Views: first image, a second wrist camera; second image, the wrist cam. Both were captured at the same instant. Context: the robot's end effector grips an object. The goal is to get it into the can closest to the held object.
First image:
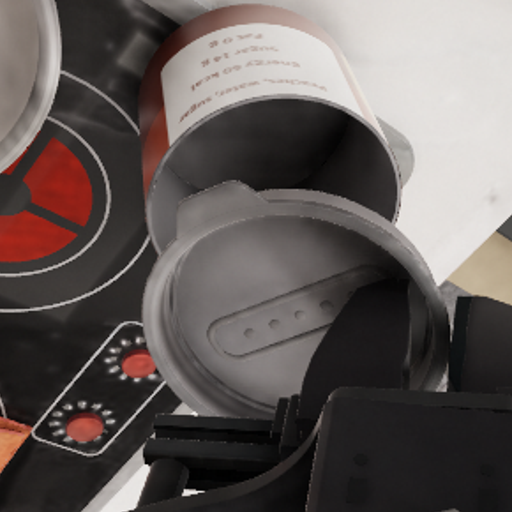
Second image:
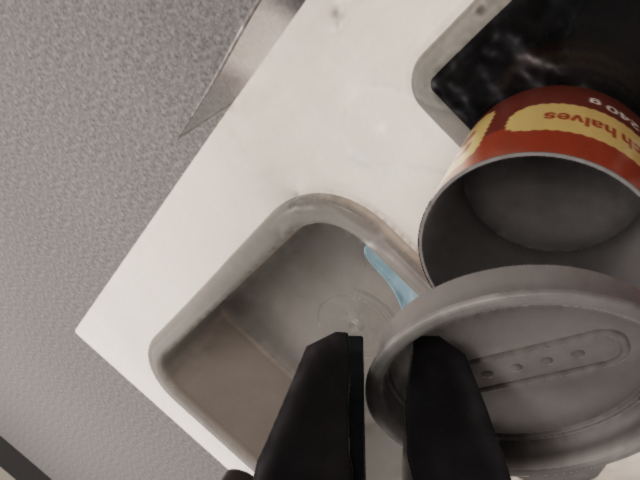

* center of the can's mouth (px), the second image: (532, 260)

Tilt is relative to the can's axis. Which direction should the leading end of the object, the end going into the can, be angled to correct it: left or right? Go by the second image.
right

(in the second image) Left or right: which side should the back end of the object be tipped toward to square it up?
Left
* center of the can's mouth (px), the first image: (277, 210)
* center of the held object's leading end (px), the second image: (515, 362)
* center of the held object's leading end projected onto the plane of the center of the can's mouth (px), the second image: (535, 262)
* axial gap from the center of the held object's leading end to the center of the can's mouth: 39.6 mm

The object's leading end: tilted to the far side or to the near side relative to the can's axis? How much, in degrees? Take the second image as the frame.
7.1 deg to the near side
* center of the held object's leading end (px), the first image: (301, 311)
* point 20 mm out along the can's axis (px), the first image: (290, 258)
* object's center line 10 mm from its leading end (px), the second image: (523, 401)
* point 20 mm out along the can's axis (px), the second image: (523, 305)
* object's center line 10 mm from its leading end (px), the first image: (294, 338)
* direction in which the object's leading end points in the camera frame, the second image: [0.10, -0.66, 0.75]
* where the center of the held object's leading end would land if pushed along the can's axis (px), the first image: (273, 209)
